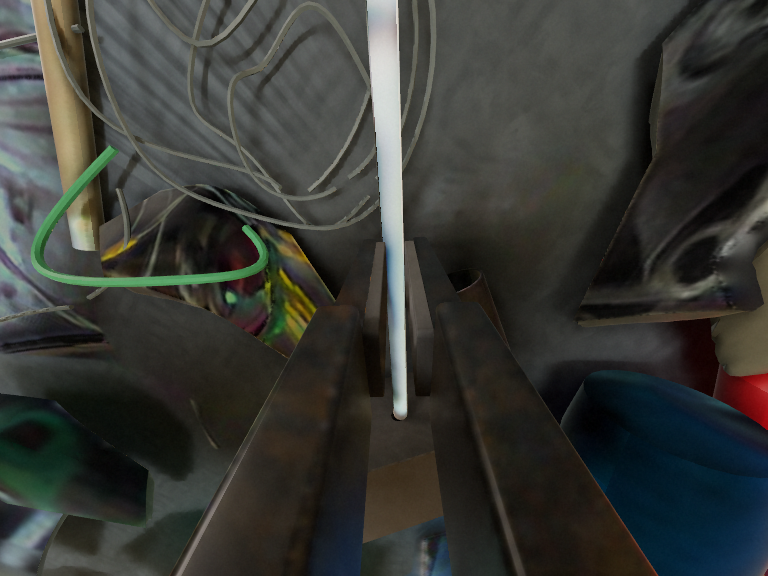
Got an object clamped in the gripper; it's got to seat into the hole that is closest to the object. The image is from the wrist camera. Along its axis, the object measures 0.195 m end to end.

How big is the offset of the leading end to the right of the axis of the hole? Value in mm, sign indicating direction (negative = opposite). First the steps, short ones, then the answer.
Leading end at (400, 414), hole at (398, 415)
Gap along the axis ≈ 1.7 mm
Pushed straight in, it lands at (400, 416)
Its miss has a component of 2.2 px to the right
Scale that way ≈ 1.73 px/mm
Offset = 2.2 / 1.73 = 1.3 mm
So: +1.3
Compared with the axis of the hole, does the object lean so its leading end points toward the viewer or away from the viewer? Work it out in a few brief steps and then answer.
If it were straight, the object would be seen about 46° from end-on
It's seen about 33° from end-on
Its tail end leans 46 - 33 = 13° toward the viewer, so its leading end points away from the viewer
So: Away
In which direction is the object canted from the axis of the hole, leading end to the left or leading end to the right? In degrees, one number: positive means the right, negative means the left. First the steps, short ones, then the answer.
Leading end at (400, 414)
50 mm back along its center line: (397, 349)
If it were straight, that would be at (389, 336)
The difference has a component of 6.0 px to the right
At about 2.02 px/mm, that's 6.0 / 2.02 = 3.0 mm
Its tail end leans asin(3.0 / 50) = 3° that way, so its leading end points to the left
So: -3
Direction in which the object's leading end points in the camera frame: [0.06, 0.86, 0.50]
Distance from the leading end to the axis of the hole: 1.8 mm
